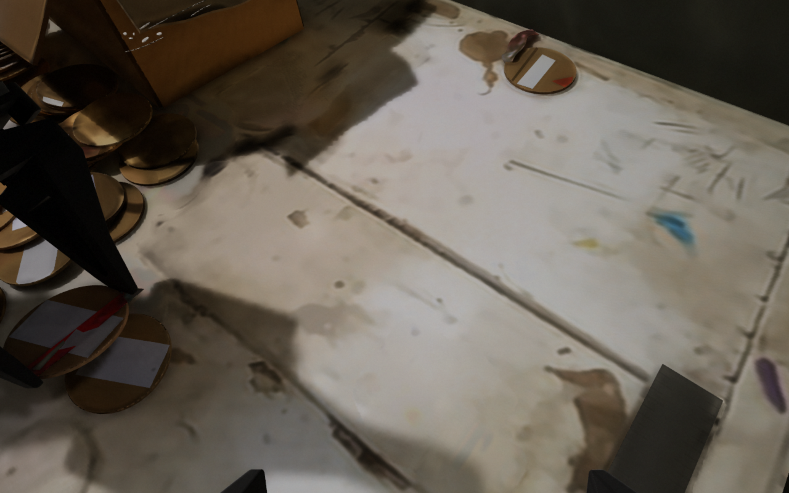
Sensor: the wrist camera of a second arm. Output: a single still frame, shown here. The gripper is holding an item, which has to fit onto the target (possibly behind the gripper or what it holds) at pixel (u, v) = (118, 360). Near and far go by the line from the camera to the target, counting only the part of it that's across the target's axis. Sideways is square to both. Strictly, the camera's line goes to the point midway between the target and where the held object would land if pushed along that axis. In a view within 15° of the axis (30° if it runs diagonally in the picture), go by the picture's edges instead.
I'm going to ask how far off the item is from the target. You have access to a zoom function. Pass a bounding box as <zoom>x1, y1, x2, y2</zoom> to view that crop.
<zoom>0, 240, 250, 490</zoom>
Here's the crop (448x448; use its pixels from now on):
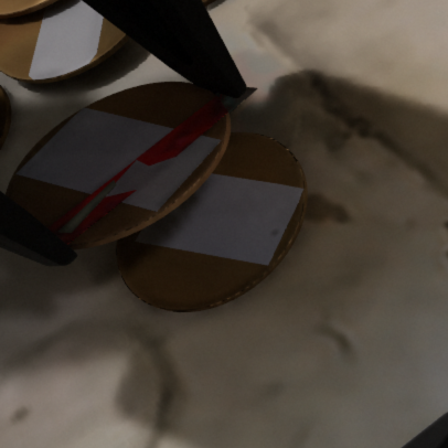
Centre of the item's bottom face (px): (123, 160)
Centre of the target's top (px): (211, 215)
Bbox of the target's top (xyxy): [115, 131, 304, 311]
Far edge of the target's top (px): (147, 175)
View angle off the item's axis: 52°
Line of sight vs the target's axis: 37°
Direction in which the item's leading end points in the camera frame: [0.06, 0.73, 0.68]
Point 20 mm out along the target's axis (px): (173, 191)
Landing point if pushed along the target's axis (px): (188, 201)

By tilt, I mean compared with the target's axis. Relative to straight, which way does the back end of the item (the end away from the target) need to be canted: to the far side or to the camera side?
Camera side

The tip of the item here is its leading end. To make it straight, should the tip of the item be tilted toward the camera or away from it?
The tip should be tilted 8° away from the camera.

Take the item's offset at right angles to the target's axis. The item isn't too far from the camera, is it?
Yes, it is.
